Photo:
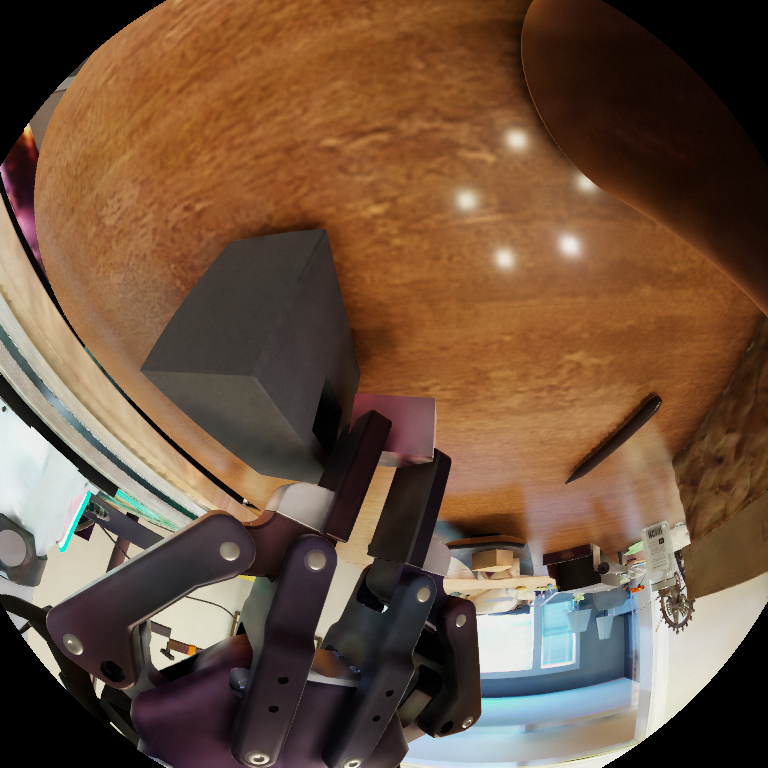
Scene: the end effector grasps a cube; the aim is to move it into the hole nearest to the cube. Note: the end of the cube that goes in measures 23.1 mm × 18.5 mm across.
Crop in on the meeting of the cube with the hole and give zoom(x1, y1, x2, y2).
zoom(270, 320, 490, 540)
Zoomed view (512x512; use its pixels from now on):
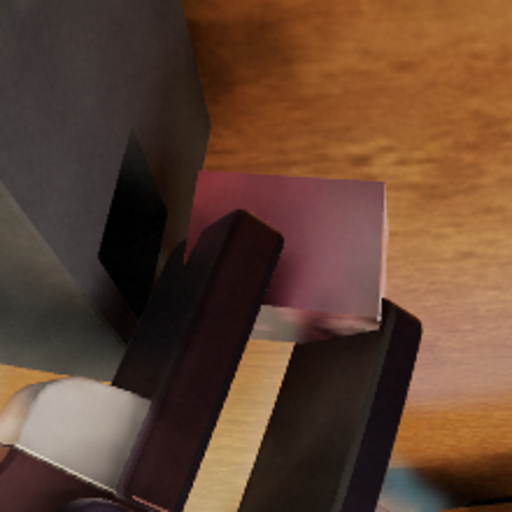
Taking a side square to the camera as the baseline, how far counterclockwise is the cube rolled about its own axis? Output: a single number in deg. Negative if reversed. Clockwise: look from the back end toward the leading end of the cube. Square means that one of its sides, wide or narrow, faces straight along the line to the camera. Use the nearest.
-19
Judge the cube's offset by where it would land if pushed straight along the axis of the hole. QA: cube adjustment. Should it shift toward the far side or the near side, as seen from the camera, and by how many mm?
Near side, 7.8 mm
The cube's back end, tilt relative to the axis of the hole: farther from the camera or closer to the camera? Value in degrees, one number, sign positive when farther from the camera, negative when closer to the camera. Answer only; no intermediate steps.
-1
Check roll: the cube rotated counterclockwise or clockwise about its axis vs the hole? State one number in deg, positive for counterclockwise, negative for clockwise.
6
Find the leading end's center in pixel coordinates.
(205, 259)
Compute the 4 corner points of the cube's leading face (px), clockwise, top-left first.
(198, 170), (226, 231), (211, 335), (178, 294)
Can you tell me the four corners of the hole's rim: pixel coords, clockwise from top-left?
(132, 125), (167, 213), (144, 327), (97, 257)
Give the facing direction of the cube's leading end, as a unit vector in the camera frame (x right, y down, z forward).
[-0.99, -0.04, 0.16]
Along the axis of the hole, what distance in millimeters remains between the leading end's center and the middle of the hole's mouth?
8.3 mm
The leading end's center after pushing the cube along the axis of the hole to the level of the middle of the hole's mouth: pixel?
(151, 254)
